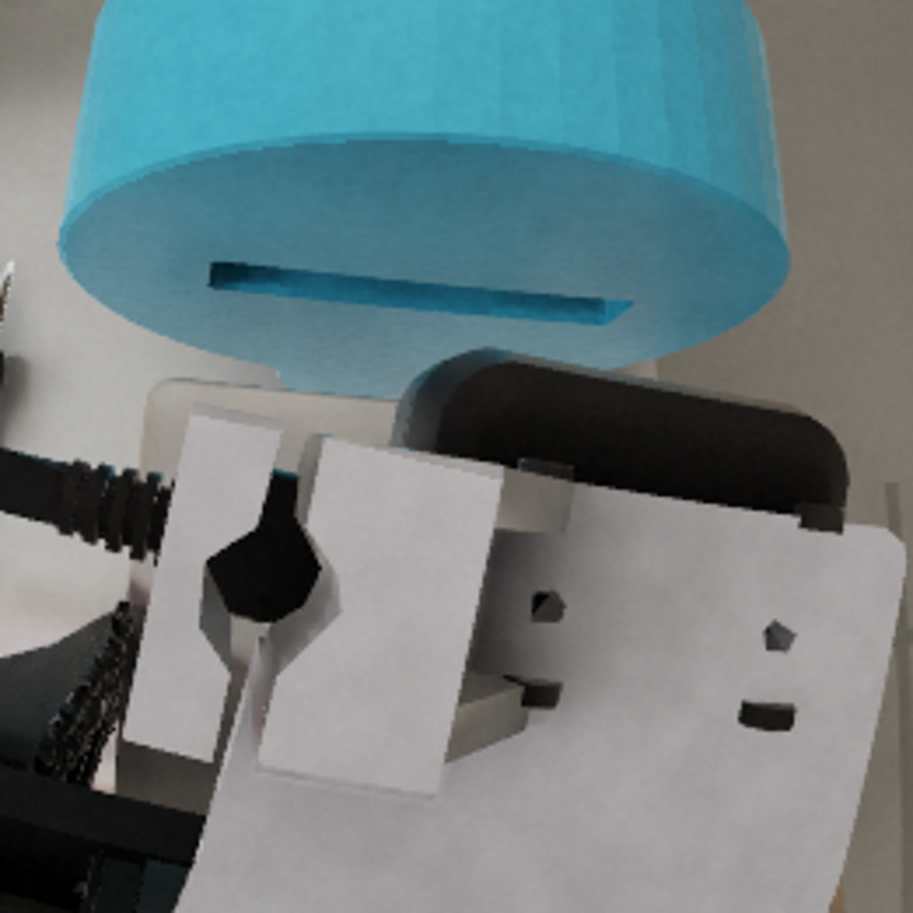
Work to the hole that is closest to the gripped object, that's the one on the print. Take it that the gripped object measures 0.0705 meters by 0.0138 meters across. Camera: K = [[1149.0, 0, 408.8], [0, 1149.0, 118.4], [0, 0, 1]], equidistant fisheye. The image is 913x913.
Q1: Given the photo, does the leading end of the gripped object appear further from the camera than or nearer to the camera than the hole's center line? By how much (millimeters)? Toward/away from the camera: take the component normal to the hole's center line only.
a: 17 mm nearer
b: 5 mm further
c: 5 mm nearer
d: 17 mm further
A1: d
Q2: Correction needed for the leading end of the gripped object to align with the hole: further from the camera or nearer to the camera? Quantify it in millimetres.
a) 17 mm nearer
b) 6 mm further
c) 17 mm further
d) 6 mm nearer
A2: a
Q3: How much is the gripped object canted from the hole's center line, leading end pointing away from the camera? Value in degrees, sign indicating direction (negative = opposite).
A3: -9.8
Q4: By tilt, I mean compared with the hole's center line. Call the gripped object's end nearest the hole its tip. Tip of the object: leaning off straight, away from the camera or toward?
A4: Toward
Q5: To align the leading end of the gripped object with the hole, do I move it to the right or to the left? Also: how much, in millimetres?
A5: 12 mm right
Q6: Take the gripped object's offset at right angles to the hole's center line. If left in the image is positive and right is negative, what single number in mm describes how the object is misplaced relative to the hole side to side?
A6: +12 mm
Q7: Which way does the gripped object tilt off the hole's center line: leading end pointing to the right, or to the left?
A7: Right
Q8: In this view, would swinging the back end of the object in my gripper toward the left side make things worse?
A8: Yes
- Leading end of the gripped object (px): (347, 396)
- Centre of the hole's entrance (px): (422, 296)
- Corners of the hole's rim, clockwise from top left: (211, 260), (636, 301), (606, 325), (207, 288)
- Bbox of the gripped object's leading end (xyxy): [155, 374, 542, 412]
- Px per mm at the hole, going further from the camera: 1.9
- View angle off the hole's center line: 71.7°
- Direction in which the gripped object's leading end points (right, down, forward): [0.07, -0.95, 0.30]
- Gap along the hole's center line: 14 mm
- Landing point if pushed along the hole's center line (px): (351, 323)
